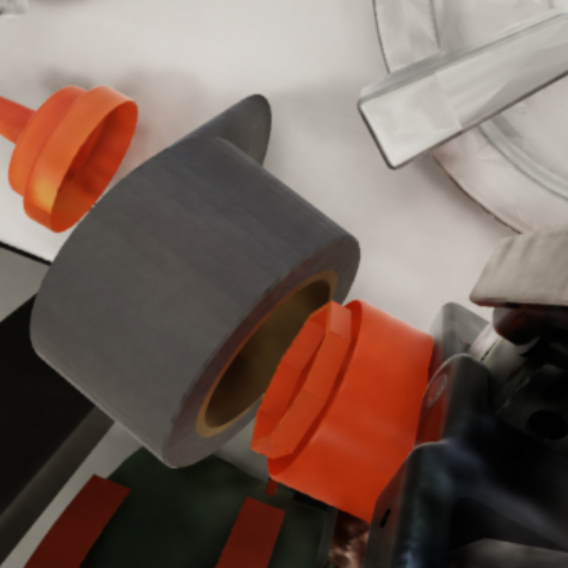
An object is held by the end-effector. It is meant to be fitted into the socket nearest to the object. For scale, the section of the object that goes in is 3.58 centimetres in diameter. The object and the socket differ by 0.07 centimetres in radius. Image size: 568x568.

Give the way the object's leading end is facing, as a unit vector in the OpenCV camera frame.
[-0.84, -0.47, -0.28]
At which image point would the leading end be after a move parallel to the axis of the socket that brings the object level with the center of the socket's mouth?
(247, 338)
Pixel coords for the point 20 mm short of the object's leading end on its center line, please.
(386, 422)
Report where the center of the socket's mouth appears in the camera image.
(270, 354)
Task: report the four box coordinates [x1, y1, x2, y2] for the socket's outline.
[204, 280, 330, 427]
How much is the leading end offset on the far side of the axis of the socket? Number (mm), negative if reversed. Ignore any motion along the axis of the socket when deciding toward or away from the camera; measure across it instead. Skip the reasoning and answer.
-19.5
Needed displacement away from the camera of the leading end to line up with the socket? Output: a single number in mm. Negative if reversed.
19.5
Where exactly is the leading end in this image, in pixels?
(290, 373)
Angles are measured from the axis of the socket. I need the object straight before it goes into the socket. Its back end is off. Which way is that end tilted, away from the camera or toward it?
Away from the camera.
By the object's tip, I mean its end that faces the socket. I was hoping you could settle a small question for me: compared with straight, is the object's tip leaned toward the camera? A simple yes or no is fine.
Yes
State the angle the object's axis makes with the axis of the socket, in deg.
27 degrees
